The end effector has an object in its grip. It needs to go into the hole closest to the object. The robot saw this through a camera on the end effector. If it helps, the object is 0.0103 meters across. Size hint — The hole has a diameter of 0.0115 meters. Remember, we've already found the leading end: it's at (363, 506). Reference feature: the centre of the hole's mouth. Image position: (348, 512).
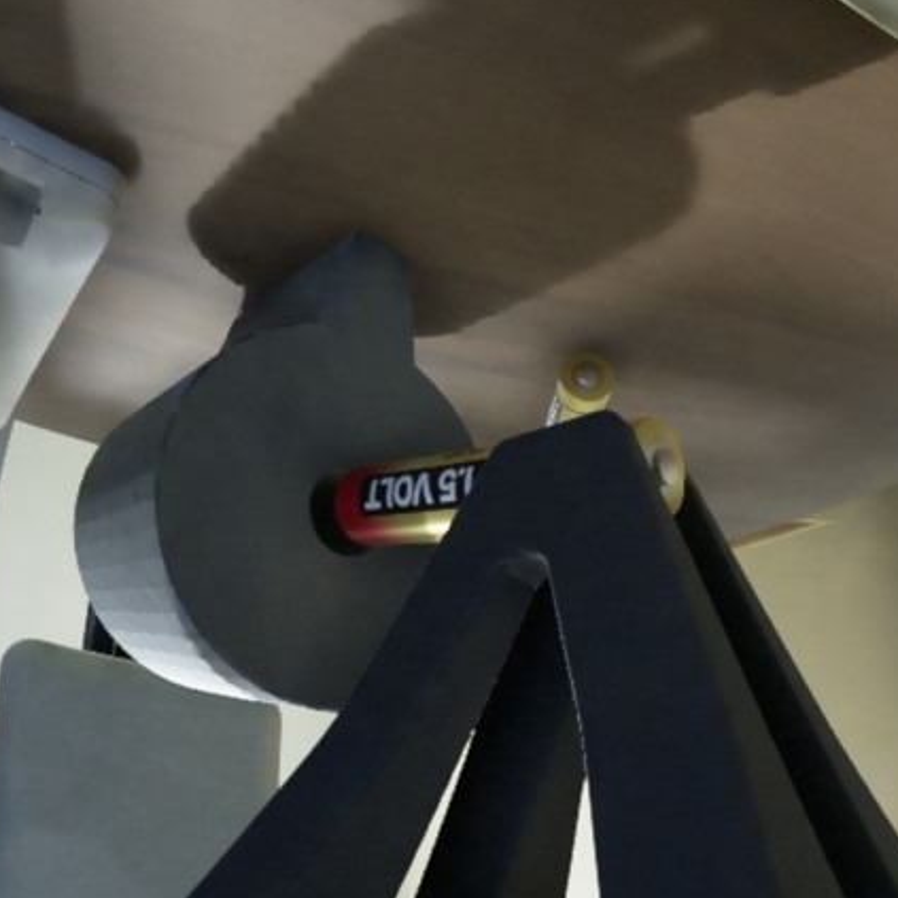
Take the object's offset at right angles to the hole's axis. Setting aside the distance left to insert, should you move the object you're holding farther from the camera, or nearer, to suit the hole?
Nearer
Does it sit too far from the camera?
Yes.
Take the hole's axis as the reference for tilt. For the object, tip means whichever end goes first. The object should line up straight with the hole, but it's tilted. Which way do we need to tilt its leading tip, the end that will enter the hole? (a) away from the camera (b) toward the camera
a
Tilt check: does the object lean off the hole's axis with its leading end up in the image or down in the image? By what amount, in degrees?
Up, 5.6 deg
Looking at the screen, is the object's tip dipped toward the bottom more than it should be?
No
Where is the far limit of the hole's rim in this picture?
(383, 504)
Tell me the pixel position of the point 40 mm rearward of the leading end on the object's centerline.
(632, 472)
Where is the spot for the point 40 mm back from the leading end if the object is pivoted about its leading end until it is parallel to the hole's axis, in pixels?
(596, 442)
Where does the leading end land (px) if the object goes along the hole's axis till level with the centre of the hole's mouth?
(359, 507)
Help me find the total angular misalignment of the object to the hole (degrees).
8.5 deg
